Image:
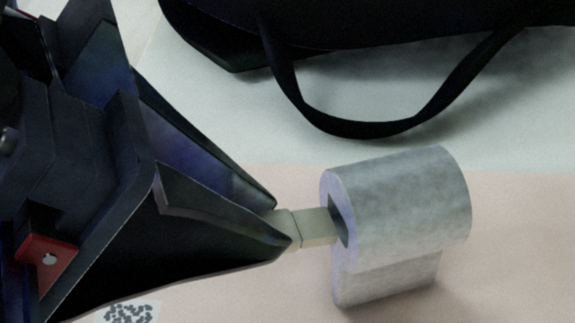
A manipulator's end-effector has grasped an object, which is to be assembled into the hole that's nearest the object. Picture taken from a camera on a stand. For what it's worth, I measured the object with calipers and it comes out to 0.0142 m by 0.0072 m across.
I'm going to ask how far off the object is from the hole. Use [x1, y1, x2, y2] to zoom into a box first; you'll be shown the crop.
[250, 180, 350, 280]
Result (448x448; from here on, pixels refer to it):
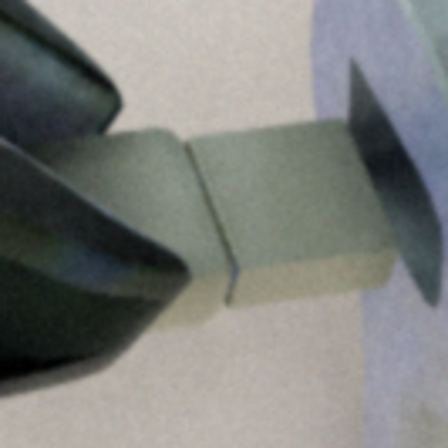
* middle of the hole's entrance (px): (393, 187)
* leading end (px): (367, 200)
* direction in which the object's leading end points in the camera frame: [0.94, -0.10, 0.33]
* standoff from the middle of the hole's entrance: 2 mm
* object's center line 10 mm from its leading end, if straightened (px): (230, 234)
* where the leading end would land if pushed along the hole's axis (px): (398, 192)
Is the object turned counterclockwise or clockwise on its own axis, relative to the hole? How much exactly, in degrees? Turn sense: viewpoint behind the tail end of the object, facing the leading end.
clockwise, 8°
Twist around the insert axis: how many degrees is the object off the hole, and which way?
8°, clockwise
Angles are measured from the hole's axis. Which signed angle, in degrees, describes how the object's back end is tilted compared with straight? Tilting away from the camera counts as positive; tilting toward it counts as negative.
-6°
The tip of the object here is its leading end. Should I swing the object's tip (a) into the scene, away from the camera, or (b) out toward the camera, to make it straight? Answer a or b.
b
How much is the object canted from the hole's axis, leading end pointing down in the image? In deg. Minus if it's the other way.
6
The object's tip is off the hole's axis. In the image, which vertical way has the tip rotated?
Down
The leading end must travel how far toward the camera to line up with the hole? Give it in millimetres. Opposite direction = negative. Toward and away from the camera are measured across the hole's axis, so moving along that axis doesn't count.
-1
